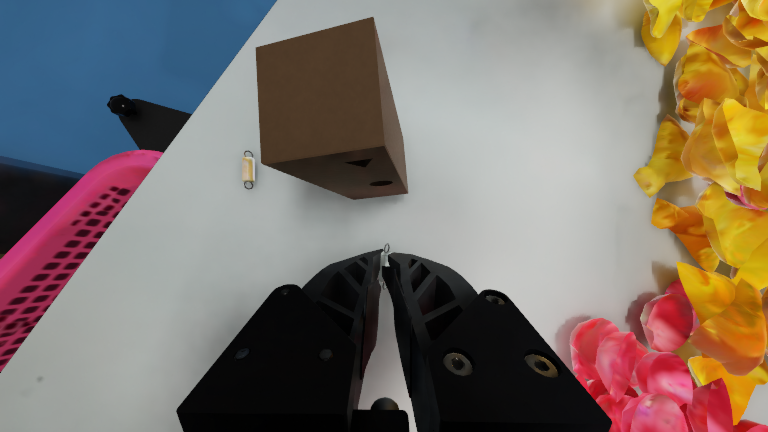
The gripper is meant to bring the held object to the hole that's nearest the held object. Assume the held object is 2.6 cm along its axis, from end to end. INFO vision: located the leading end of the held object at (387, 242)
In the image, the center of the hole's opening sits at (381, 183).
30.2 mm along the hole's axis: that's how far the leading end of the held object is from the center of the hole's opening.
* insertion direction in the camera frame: [-0.09, -0.99, 0.07]
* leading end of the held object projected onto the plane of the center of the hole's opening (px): (382, 186)
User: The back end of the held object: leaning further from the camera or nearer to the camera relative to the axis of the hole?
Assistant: further
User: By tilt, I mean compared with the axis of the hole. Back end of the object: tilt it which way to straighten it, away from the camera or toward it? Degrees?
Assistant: Toward the camera, 13°
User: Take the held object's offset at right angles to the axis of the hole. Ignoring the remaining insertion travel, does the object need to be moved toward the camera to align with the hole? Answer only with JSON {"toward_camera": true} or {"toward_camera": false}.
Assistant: {"toward_camera": true}
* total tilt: 15°
